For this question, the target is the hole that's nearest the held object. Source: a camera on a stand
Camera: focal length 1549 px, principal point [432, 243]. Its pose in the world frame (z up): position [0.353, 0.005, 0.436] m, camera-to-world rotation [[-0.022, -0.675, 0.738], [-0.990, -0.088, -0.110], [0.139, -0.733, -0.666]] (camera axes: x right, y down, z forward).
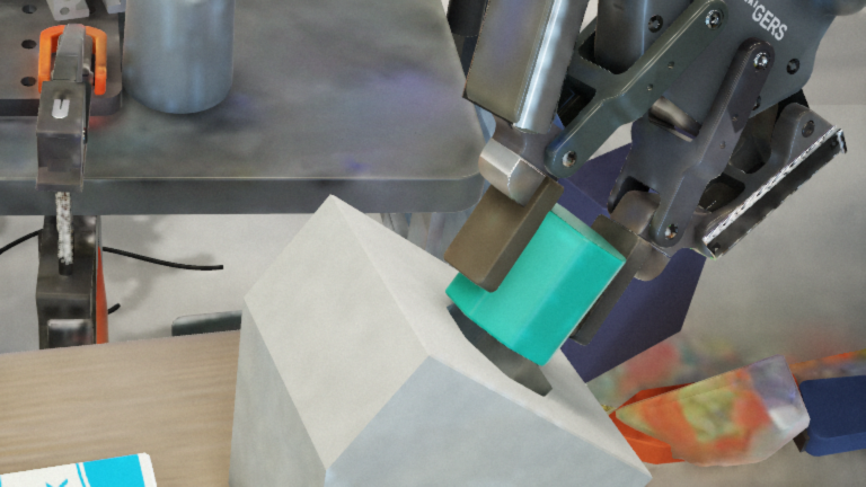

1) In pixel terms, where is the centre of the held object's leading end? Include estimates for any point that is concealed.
[496, 327]
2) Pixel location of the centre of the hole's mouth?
[500, 348]
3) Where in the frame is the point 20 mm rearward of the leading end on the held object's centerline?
[536, 275]
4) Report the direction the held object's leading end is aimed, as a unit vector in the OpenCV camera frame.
[-0.59, 0.80, 0.13]
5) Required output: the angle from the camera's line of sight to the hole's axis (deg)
76.6
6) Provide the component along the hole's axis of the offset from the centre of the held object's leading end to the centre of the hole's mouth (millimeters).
3.8
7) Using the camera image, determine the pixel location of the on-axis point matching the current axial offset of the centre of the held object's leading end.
[508, 339]
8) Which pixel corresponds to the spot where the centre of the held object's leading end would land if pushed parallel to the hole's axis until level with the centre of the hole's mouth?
[488, 336]
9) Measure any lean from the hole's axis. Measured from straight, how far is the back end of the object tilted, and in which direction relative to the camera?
4.2°, away from the camera
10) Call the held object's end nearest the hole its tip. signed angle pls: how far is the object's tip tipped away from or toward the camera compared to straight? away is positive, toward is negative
-4.2°
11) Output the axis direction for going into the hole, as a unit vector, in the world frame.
[-0.33, 0.55, -0.77]
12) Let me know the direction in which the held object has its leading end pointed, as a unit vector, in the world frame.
[-0.43, 0.50, -0.75]
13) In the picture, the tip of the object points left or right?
right
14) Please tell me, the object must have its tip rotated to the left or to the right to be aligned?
To the left.
